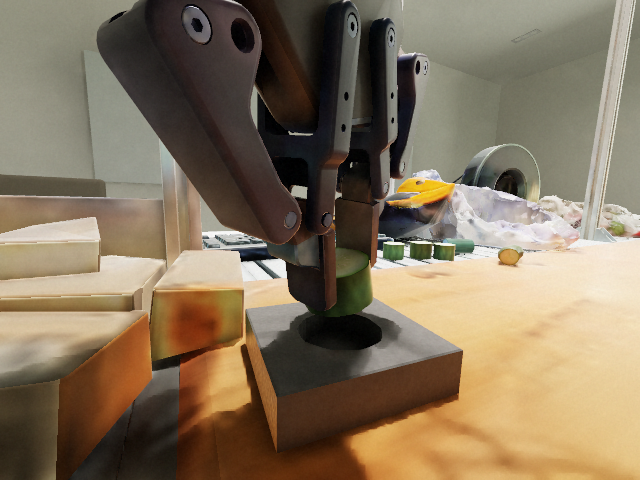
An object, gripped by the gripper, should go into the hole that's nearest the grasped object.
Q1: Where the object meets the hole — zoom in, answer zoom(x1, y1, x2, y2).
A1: zoom(250, 240, 410, 400)
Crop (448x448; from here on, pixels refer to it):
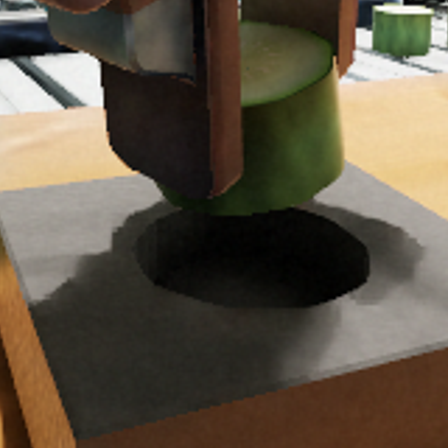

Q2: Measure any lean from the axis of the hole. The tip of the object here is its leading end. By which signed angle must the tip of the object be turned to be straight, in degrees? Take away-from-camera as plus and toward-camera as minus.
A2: -13°

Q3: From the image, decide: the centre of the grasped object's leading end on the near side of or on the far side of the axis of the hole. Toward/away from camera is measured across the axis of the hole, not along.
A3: far side

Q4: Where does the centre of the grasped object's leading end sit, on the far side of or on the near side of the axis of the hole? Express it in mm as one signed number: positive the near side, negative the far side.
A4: -12.5

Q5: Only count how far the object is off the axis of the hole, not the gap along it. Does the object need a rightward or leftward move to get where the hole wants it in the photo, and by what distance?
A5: Rightward, 1.1 mm

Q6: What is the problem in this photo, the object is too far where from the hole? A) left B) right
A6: A

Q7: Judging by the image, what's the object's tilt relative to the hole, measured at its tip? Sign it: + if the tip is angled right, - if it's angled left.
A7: 9°

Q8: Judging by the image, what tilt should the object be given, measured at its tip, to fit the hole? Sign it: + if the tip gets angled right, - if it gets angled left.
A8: -9°
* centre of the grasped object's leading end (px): (248, 156)
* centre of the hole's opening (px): (251, 247)
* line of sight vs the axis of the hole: 64 deg
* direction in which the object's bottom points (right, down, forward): [0.16, 0.92, 0.35]
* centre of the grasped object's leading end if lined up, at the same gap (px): (254, 182)
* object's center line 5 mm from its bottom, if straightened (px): (249, 130)
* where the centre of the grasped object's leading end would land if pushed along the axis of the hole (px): (246, 216)
